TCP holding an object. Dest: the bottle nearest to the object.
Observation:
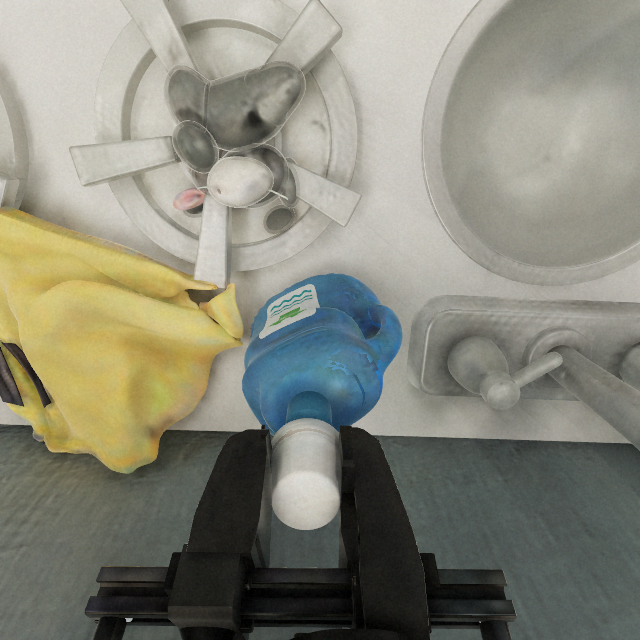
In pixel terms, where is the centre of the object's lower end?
(307, 451)
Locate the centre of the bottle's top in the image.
(308, 430)
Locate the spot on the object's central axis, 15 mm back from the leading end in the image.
(306, 481)
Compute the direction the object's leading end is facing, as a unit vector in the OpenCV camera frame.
[-0.01, -0.25, 0.97]
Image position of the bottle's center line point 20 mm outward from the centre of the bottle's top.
(306, 472)
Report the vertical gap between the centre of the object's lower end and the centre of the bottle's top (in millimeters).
1
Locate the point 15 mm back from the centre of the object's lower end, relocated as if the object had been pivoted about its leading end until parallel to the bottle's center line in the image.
(306, 484)
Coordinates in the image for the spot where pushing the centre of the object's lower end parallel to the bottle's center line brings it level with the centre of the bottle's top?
(307, 449)
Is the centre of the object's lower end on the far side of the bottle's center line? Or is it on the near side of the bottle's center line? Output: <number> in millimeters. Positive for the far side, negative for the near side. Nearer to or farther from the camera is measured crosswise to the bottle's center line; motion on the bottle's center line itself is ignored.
7
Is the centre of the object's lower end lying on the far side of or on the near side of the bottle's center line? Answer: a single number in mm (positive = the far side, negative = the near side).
7
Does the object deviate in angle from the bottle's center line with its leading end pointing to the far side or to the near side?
Far side
